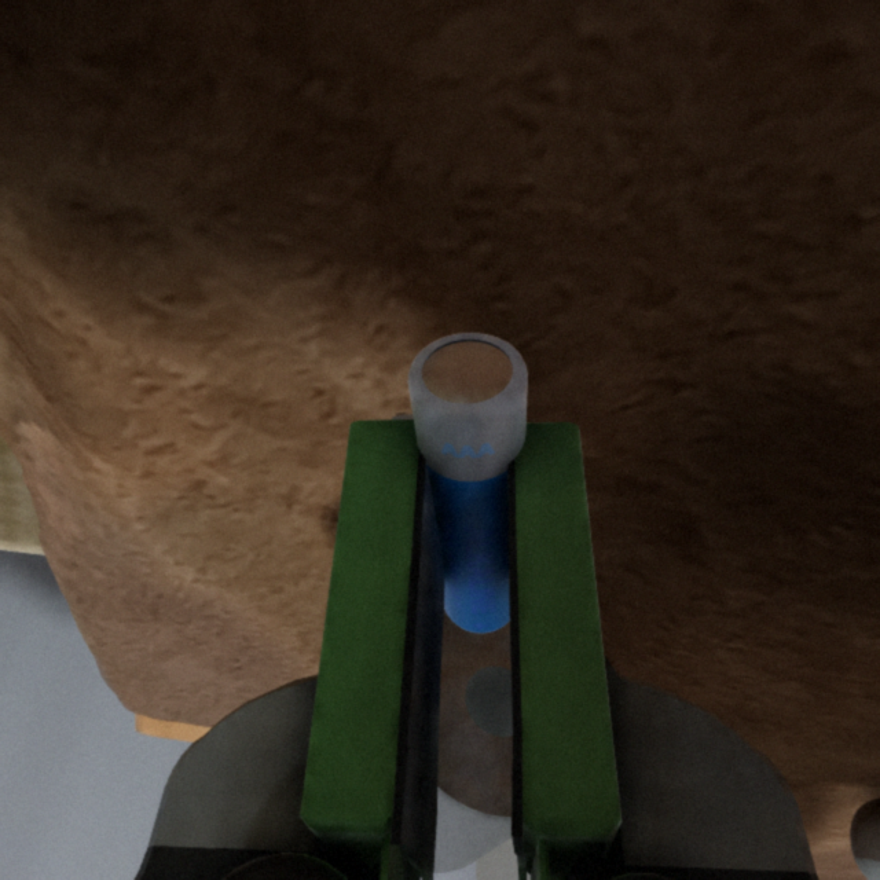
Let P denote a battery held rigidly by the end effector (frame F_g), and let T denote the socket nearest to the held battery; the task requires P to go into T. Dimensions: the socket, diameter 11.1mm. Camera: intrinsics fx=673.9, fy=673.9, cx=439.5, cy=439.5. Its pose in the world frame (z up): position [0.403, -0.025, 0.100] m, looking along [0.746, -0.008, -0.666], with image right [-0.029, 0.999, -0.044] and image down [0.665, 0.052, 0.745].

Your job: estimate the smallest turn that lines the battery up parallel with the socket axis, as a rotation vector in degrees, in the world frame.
[-1, -2, -18]

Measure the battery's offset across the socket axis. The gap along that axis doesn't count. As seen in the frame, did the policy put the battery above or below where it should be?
Above

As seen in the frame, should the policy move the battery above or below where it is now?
Below

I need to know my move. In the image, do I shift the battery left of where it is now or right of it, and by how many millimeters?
Right of it, 9.4 mm

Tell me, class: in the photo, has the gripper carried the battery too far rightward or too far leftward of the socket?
It has carried it too far leftward.

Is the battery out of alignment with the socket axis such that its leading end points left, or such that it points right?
Right

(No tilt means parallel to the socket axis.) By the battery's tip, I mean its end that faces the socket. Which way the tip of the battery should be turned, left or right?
It should be turned to the left.

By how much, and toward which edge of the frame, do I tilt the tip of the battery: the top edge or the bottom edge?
1.7° toward the bottom edge

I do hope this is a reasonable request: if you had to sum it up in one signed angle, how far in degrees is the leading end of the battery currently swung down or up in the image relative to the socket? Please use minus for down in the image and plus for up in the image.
+1.7°

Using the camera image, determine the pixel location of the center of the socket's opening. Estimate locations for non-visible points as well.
(498, 700)

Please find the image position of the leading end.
(481, 601)

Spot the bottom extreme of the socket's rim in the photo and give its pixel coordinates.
(501, 736)

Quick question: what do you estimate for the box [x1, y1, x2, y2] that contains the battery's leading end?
[444, 568, 518, 637]

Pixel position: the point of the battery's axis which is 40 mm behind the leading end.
(469, 403)

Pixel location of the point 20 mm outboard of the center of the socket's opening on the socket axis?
(542, 648)

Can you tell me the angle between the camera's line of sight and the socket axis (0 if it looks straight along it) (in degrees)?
27.0°

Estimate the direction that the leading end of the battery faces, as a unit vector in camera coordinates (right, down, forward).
[0.07, 0.63, 0.77]

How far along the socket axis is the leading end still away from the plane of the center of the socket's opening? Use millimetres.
22.7 mm

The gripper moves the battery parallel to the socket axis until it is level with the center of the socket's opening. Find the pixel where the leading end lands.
(441, 667)

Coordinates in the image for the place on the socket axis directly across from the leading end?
(549, 639)

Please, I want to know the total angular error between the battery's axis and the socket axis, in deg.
18.0°

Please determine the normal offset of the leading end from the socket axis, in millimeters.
10.4 mm
